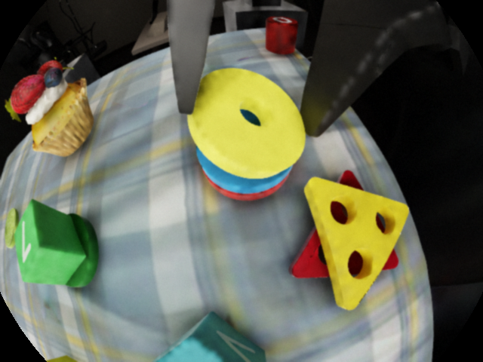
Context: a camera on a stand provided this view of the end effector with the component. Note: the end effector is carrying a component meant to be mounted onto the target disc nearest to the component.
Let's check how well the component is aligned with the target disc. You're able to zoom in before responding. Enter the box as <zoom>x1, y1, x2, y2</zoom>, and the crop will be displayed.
<zoom>160, 30, 340, 210</zoom>
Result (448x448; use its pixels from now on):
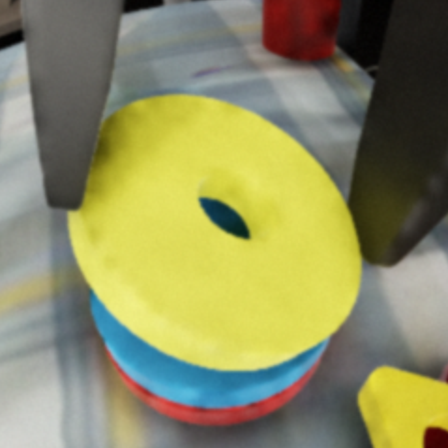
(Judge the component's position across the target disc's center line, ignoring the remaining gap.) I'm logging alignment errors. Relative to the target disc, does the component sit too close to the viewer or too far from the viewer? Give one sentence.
It sits too close to the viewer.
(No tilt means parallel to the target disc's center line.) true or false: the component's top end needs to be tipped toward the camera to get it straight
false
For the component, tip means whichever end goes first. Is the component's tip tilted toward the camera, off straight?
No.
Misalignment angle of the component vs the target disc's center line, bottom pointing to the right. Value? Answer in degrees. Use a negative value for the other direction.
-26
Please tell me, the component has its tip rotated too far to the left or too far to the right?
Too far to the left.
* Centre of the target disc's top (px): (215, 270)
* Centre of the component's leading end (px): (214, 231)
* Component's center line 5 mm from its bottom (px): (229, 212)
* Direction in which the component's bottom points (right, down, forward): [-0.40, 0.27, 0.88]
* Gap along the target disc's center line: 10.8 mm
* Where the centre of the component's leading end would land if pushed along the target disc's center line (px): (216, 273)
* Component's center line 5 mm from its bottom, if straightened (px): (213, 207)
